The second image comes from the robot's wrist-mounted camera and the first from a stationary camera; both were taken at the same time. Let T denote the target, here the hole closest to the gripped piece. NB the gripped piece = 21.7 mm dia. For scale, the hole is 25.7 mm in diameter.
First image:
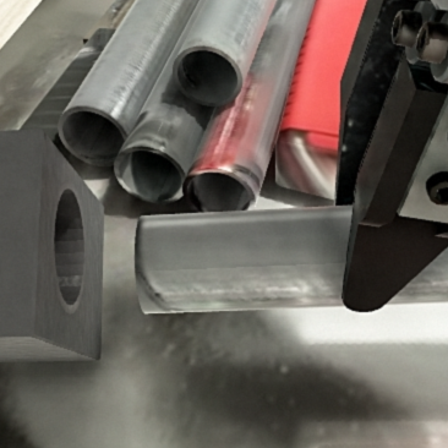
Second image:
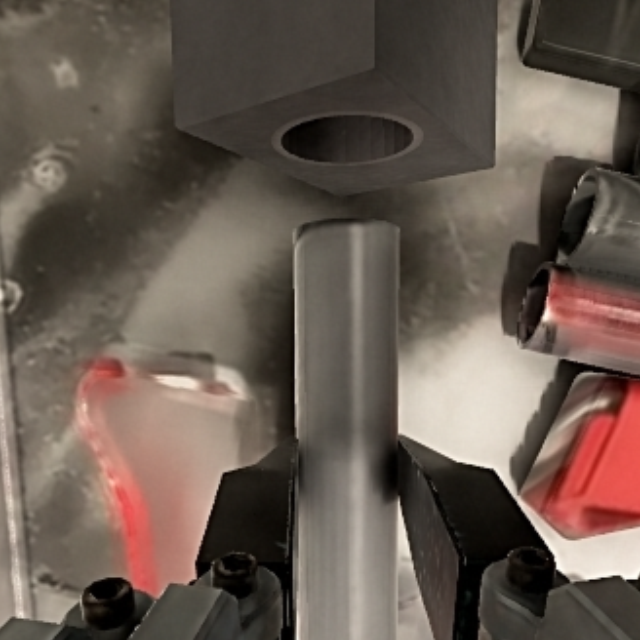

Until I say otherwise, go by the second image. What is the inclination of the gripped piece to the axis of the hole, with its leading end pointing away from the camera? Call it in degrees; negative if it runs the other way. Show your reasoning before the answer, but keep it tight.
If it were straight, the gripped piece would be seen about 79° from end-on
It's seen about 77° from end-on
Its rear end leans 79 - 77 = 2° closer to the camera, so its leading end points farther from the camera
=> 2
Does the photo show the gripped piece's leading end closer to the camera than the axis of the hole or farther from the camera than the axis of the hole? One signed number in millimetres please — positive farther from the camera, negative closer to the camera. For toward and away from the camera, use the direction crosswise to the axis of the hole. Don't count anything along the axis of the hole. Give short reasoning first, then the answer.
The second image: leading end at [346, 231], hole at [346, 141]
The first image: leading end at [144, 264], hole at [70, 246]
Let g be the gap along the axis, d the offset away from the second image's camera, and s the offset to the right in the second image
s ≈ -0.3 mm
In the second image it looks 16.9 mm out along the axis: 0.95 g + 0.32 d = 16.9
In the first image it looks 4.5 mm across the axis (down is positive): 0.69 d - 0.73 s = 4.5
Solving: g = 15.7 mm, d = 6.2 mm
=> 6.2
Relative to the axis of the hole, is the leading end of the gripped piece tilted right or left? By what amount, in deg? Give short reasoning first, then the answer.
Leading end at [346, 231]
50 mm back along its center line: [347, 469]
If it were straight, that would be at [348, 468]
The difference has a component of 1.8 px left
At about 4.63 px/mm, that's 1.8 / 4.63 = 0.4 mm
Its rear end leans asin(0.4 / 50) = 0° that way
=> 0°
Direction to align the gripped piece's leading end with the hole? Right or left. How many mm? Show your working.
Leading end at [346, 231], hole at [346, 141]
Gap along the axis ≈ 15.7 mm
Pushed straight in, it lands at [345, 152]
Its miss has a component of 1.5 px left
Scale that way ≈ 5.01 px/mm
Offset = 1.5 / 5.01 = 0.3 mm
=> right, 0.3 mm
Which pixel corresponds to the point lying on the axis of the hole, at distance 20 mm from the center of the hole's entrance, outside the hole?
[347, 247]
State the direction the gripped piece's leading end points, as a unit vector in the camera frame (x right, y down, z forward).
[-0.01, -1.00, -0.09]
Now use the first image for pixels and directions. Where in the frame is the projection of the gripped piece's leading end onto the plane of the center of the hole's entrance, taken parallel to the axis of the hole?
[75, 266]
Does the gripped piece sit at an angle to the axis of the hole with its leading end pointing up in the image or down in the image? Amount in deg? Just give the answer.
down, 1°
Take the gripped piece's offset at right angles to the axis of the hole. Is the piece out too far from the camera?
Yes
